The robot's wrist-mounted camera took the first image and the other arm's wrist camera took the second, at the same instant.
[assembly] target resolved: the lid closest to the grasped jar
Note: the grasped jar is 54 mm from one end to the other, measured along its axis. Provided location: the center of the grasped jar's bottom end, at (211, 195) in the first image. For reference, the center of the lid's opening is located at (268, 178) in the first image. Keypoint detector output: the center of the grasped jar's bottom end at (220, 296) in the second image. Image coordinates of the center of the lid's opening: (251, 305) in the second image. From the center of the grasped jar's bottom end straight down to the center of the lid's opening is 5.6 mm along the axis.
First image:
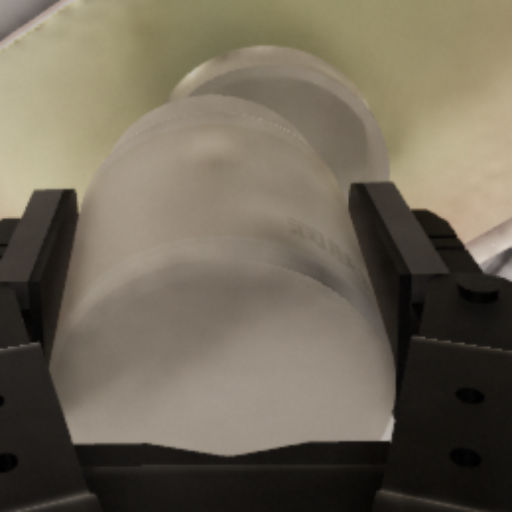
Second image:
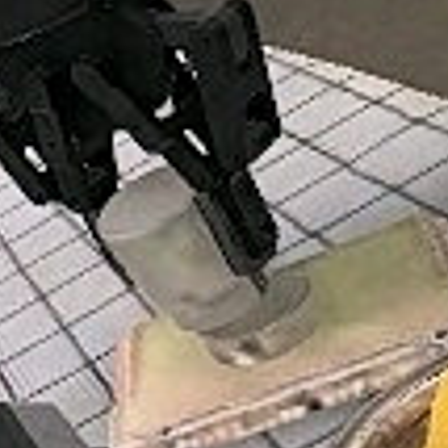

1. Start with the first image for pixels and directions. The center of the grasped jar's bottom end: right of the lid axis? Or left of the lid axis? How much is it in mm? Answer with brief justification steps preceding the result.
Leading end at (211, 195), lid at (268, 178)
Gap along the axis ≈ 5.6 mm
Pushed straight in, it lands at (210, 182)
Its miss has a component of 58.4 px left
Scale that way ≈ 5.15 px/mm
Offset = 58.4 / 5.15 = 11.3 mm
So: left, 11.3 mm
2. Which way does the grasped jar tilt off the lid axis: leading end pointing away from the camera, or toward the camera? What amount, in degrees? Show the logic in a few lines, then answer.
Leading end at (211, 195)
50 mm back along its center line: (220, 383)
If it were straight, that would be at (221, 360)
The difference has a component of 24.3 px away from the camera
At about 6.17 px/mm, that's 24.3 / 6.17 = 3.9 mm
Its back end leans asin(3.9 / 50) = 4° that way, so its leading end points toward the camera
So: toward, 4°
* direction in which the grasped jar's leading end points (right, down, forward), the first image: [0.02, -0.38, 0.92]
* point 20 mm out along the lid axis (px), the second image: (226, 265)
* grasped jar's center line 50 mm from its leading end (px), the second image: (153, 204)
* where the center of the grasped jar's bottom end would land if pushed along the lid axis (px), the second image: (226, 307)
